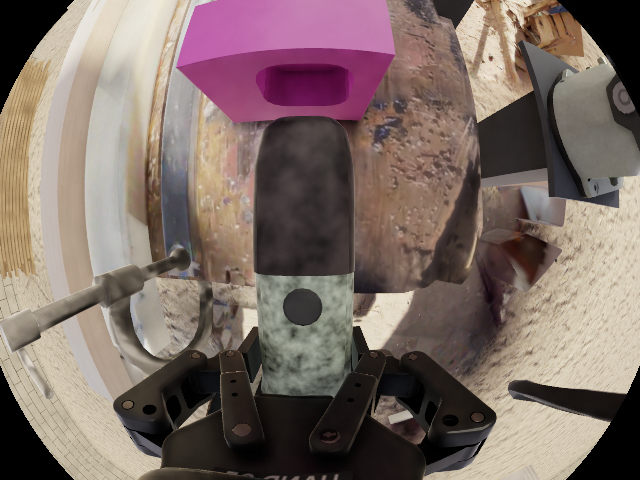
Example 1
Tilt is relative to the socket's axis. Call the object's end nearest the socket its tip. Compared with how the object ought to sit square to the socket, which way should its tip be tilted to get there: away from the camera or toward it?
Toward it
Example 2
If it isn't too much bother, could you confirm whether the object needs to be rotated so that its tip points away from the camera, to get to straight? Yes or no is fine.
No
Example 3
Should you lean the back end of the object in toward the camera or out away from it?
away
